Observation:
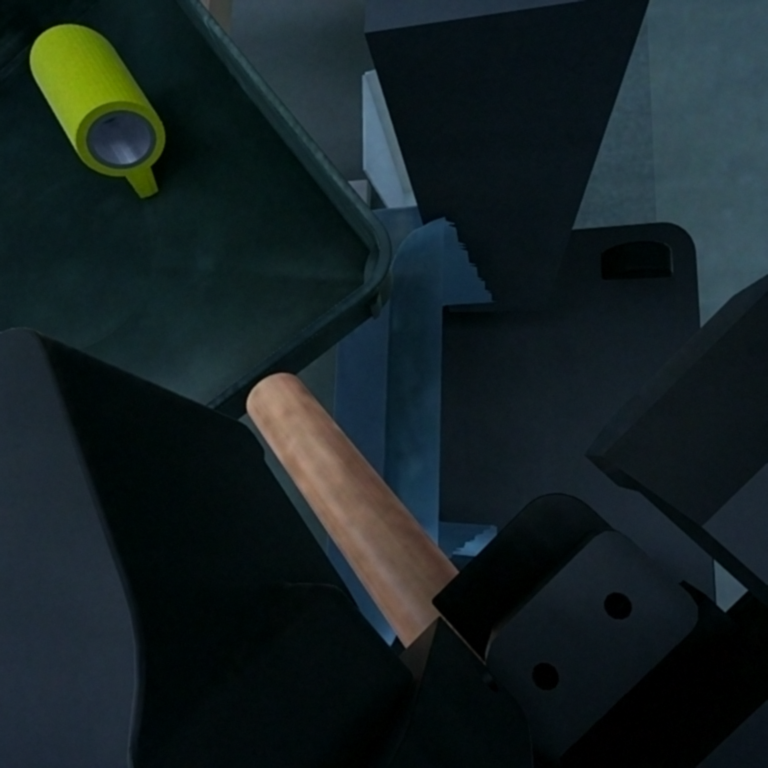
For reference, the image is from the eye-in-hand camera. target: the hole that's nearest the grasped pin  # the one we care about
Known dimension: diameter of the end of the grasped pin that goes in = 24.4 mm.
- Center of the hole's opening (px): (122, 141)
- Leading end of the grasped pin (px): (272, 394)
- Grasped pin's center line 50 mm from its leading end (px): (339, 483)
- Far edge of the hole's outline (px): (134, 161)
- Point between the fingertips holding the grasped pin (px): (480, 667)
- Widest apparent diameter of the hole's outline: 57 px
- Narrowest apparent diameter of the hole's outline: 48 px
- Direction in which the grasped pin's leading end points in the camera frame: [-0.58, -0.61, 0.54]
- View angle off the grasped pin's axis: 50 degrees
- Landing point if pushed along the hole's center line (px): (120, 145)
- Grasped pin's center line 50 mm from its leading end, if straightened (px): (337, 500)

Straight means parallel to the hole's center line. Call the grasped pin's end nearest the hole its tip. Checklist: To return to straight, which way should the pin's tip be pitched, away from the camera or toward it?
The tip should be pitched 20° toward the camera.

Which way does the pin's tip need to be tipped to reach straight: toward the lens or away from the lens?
Toward the lens, by 20°.

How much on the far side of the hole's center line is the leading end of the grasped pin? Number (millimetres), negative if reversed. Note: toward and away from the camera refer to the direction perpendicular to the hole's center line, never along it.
+1.5

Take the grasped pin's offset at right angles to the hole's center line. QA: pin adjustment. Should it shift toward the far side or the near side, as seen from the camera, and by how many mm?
Near side, 1.5 mm
